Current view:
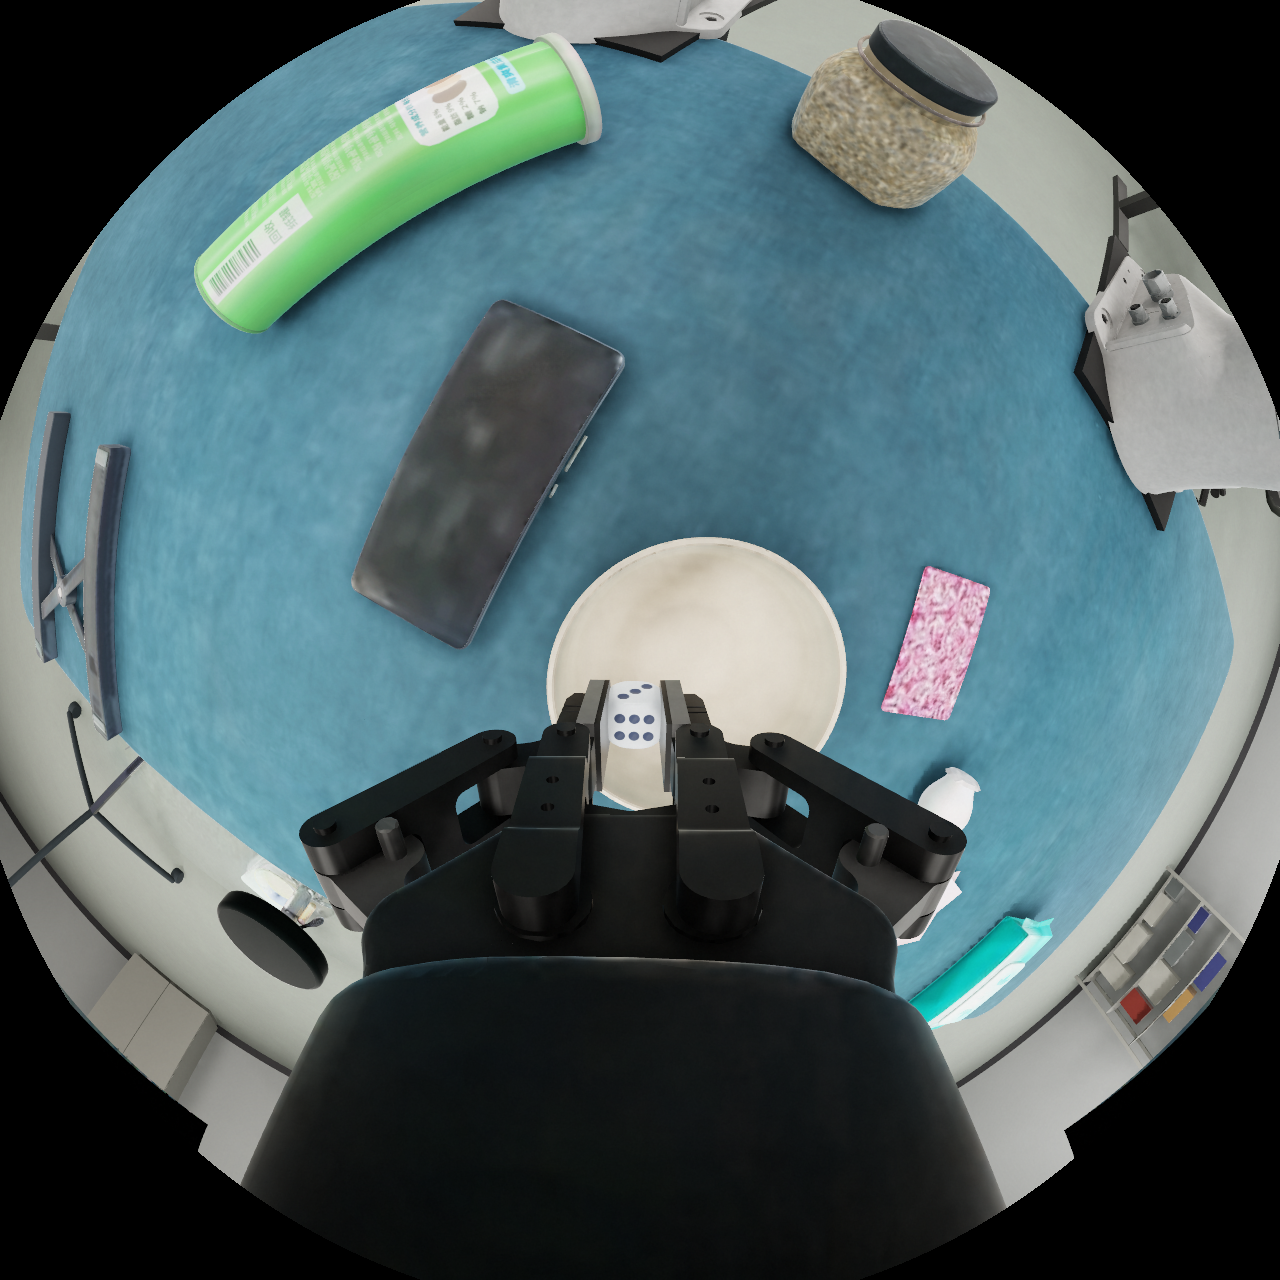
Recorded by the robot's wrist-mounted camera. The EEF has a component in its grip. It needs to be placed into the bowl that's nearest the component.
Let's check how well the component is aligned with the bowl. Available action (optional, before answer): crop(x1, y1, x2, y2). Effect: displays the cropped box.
crop(70, 390, 850, 1170)
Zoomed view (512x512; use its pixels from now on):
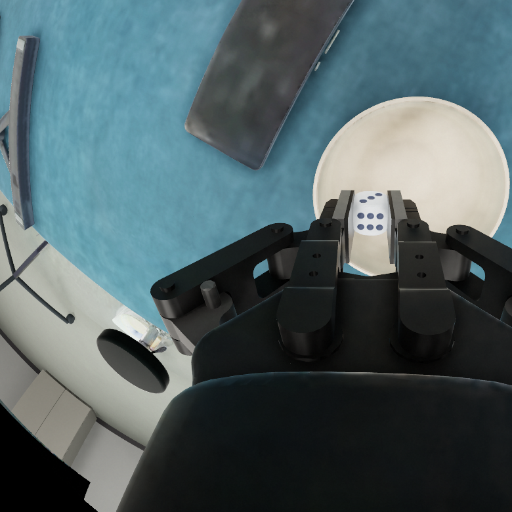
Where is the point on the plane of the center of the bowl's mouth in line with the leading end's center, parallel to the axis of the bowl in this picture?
(370, 201)
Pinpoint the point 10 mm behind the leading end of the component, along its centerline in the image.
(370, 213)
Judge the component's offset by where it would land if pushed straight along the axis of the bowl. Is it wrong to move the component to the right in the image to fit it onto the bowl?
No
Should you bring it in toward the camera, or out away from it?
Out away from it
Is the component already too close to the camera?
Yes
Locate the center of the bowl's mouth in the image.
(416, 201)
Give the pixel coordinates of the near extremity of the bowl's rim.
(395, 103)
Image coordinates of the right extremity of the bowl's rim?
(506, 178)
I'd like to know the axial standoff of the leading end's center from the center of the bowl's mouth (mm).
4
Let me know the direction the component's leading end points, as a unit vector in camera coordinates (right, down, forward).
[-0.02, -0.36, 0.93]
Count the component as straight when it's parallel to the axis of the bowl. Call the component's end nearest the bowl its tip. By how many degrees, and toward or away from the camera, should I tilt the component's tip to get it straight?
5 degrees, away from the camera.
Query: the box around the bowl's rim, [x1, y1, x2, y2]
[317, 101, 506, 279]
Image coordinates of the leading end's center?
(370, 204)
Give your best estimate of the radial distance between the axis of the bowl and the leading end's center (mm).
26
